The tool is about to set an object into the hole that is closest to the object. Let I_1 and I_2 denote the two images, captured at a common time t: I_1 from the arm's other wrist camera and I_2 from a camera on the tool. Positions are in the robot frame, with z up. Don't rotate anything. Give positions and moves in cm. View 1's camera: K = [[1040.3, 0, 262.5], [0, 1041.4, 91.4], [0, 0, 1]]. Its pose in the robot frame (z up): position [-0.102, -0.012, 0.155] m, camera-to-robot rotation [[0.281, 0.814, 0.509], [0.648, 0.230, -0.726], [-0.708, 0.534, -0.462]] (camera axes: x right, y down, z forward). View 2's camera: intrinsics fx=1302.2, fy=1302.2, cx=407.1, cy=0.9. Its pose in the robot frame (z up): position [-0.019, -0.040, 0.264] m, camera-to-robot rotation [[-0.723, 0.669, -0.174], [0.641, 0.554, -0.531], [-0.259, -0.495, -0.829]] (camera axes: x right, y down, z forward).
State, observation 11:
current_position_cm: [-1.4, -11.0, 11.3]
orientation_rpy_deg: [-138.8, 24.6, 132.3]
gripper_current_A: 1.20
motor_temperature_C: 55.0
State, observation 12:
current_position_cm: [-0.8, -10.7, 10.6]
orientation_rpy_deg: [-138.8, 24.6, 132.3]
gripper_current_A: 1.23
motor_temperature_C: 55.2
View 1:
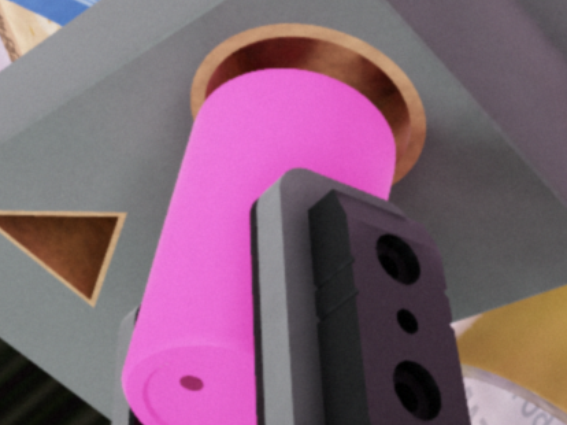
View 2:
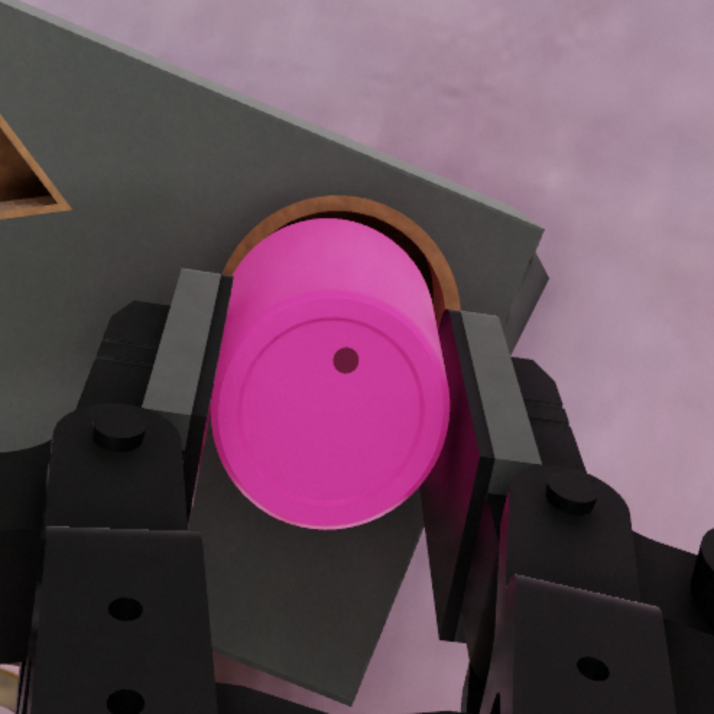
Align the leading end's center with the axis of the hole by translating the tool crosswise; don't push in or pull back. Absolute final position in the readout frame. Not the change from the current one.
[-0.9, -10.6, 10.5]

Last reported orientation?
[-138.8, 24.6, 132.3]
